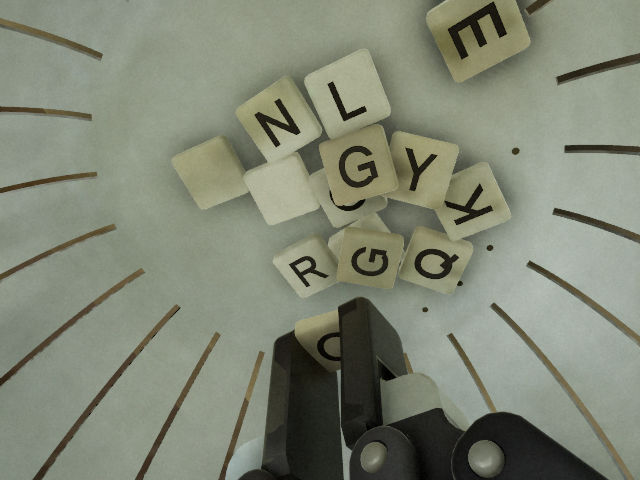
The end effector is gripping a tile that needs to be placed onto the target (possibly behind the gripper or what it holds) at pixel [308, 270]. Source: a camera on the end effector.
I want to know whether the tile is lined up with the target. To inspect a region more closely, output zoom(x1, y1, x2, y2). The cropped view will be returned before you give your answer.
zoom(220, 150, 460, 390)
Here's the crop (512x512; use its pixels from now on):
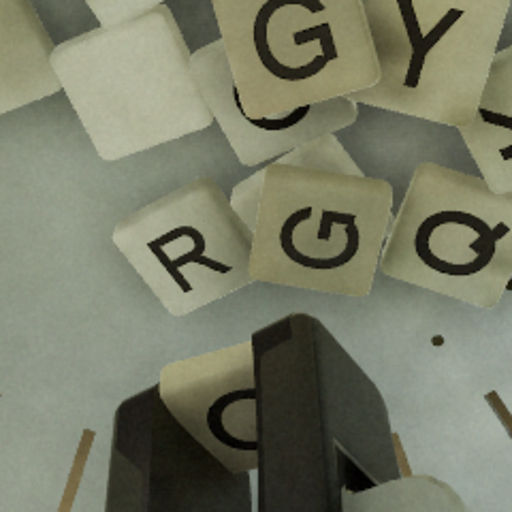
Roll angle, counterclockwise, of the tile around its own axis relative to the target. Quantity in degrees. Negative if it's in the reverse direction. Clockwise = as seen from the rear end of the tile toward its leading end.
-12
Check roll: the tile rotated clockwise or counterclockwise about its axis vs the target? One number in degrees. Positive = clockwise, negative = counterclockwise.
12
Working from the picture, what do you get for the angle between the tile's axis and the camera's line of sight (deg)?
47
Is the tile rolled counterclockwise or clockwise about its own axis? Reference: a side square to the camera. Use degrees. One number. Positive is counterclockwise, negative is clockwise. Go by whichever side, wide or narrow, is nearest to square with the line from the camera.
19
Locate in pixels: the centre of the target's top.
[189, 256]
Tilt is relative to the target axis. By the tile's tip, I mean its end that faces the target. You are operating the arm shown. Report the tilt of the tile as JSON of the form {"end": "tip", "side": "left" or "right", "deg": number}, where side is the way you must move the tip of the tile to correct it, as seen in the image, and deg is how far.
{"end": "tip", "side": "right", "deg": 7}
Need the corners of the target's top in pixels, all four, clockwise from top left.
[106, 237], [205, 185], [271, 276], [174, 321]
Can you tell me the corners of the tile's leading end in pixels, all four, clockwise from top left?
[156, 365], [296, 325], [341, 421], [211, 455]
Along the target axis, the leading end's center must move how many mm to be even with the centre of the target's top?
29 mm
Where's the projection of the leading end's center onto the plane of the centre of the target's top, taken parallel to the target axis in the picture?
[266, 270]
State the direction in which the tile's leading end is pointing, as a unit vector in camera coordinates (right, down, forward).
[0.00, -0.57, 0.82]
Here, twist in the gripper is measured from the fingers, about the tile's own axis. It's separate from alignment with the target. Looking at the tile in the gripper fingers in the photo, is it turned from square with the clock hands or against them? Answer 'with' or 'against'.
with
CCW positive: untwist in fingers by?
+13°
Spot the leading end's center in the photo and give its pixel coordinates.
[251, 393]
